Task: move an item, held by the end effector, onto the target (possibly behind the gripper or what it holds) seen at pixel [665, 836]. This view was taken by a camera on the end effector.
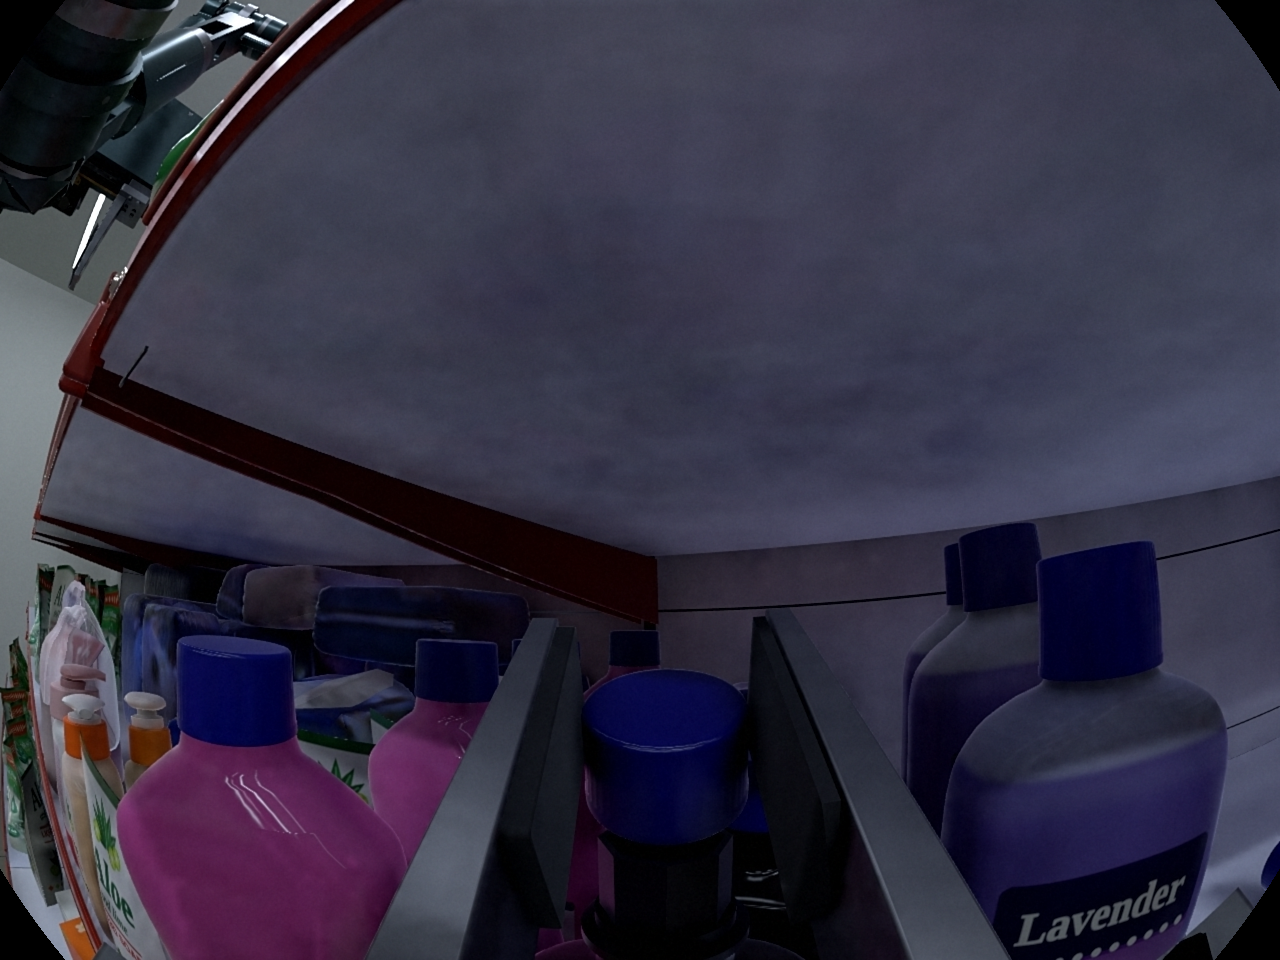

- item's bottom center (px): x=667, y=790
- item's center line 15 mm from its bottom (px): x=665, y=723
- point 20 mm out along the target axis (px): x=665, y=730
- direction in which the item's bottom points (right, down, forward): [0.04, 0.99, 0.10]
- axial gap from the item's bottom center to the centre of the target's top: 0.0076 m
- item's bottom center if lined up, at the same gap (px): x=665, y=798
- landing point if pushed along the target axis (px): x=667, y=827
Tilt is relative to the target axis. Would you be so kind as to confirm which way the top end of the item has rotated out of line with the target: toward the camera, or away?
Toward
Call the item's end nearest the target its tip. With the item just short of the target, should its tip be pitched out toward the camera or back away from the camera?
Out toward the camera
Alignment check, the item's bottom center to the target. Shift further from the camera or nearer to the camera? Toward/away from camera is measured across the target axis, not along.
nearer
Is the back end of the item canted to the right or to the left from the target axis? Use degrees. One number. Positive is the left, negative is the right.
1
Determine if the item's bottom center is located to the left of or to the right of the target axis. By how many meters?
right, 0.0002 m
